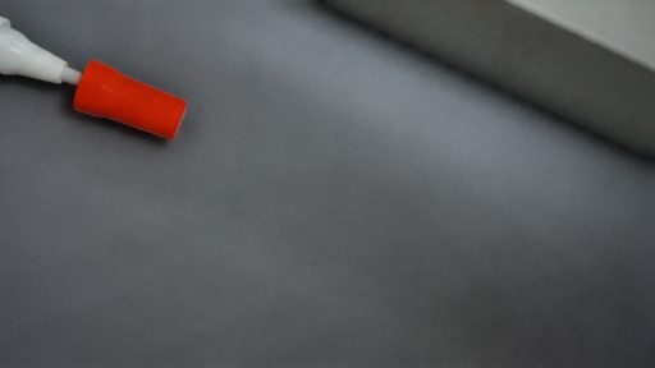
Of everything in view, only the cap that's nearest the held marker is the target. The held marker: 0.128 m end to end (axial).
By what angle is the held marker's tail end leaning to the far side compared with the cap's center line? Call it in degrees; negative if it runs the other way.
-0.1
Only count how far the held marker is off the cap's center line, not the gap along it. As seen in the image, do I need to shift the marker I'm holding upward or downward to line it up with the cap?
downward
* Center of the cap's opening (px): [84, 84]
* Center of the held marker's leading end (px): [81, 80]
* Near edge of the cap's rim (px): [79, 82]
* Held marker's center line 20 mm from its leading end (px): [10, 52]
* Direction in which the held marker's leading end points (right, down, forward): [0.93, 0.36, 0.06]
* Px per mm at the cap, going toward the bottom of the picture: 3.8
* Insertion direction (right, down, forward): [0.93, 0.35, 0.06]
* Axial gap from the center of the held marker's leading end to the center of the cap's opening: 1 mm
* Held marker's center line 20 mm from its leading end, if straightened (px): [9, 52]
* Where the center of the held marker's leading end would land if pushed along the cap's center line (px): [84, 81]
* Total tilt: 0.4°
